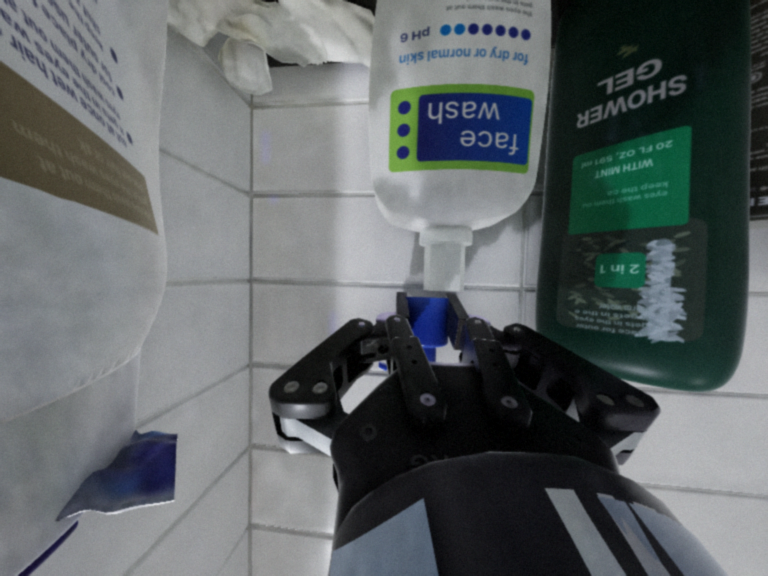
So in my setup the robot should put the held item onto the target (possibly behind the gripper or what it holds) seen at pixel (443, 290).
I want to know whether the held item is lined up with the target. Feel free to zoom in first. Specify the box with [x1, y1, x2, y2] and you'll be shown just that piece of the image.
[370, 280, 480, 390]
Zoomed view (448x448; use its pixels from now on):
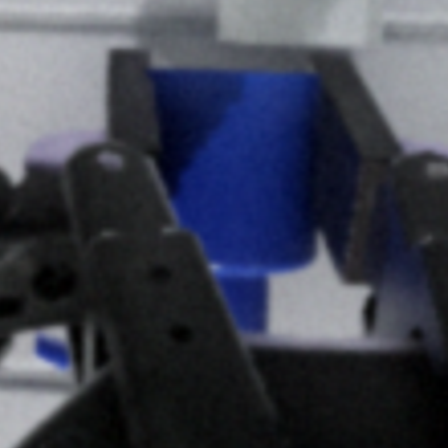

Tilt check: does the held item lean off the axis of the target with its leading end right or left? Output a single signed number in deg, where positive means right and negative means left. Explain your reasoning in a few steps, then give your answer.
Leading end at (230, 70)
30 mm back along its center line: (226, 251)
If it were straight, that would be at (224, 248)
The difference has a component of 2.5 px right
At about 6.09 px/mm, that's 2.5 / 6.09 = 0.4 mm
Its back end leans asin(0.4 / 30) = 1° that way, so its leading end points left
Answer: -1

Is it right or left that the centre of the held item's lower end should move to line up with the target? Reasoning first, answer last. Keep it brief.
Leading end at (230, 70), target at (298, 42)
Gap along the axis ≈ 5.4 mm
Pushed straight on, it lands at (231, 38)
Its miss has a component of 67.5 px left
Scale that way ≈ 6.3 px/mm
Offset = 67.5 / 6.3 = 10.7 mm
Answer: right

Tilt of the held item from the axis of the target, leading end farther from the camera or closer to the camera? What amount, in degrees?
farther, 4°
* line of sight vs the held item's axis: 90°
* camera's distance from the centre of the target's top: 16.2 cm
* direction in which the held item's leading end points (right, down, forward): [0.03, -1.00, 0.04]
